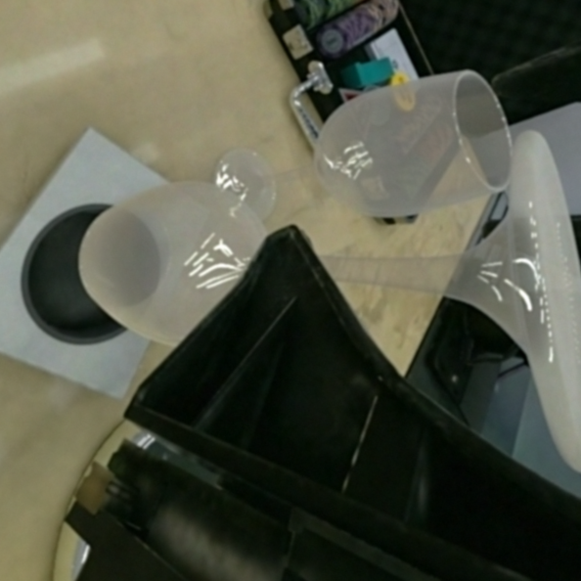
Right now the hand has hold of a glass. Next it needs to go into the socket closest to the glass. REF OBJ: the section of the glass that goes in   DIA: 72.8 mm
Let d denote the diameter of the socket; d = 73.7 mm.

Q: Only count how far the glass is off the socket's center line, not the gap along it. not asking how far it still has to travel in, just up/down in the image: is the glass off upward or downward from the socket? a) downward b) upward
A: b
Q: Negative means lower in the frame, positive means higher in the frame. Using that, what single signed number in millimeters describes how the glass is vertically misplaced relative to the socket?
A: +10 mm
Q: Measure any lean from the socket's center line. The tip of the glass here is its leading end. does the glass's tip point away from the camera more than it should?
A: no
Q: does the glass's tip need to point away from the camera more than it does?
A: yes
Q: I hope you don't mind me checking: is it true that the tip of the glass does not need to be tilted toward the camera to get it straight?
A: Yes
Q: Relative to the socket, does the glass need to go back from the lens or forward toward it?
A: Forward toward the lens, 15 mm.
